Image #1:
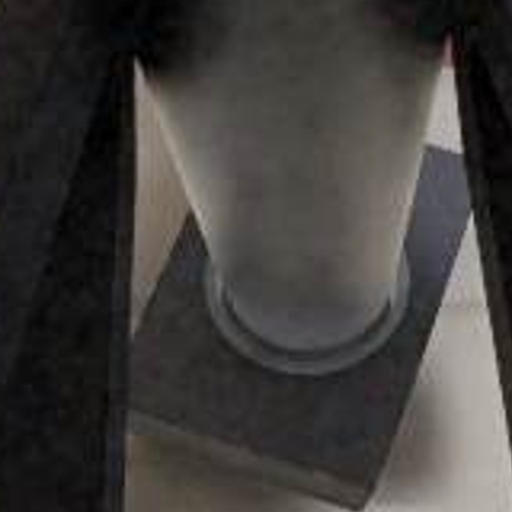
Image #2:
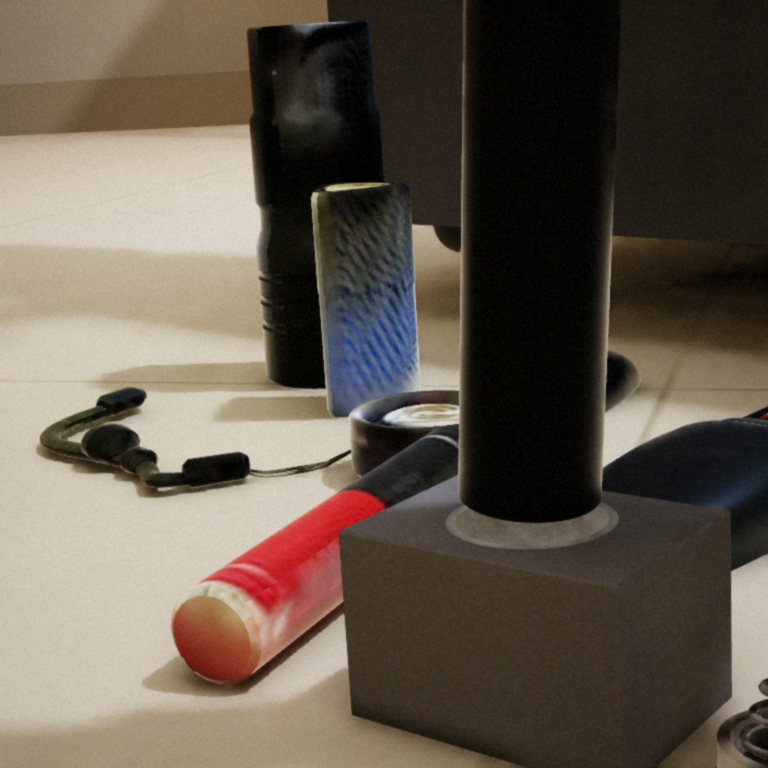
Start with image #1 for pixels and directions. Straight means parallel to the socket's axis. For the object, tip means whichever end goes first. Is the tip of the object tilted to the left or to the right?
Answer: The tip is tilted to the right.
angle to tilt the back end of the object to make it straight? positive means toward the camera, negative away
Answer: -4.1°
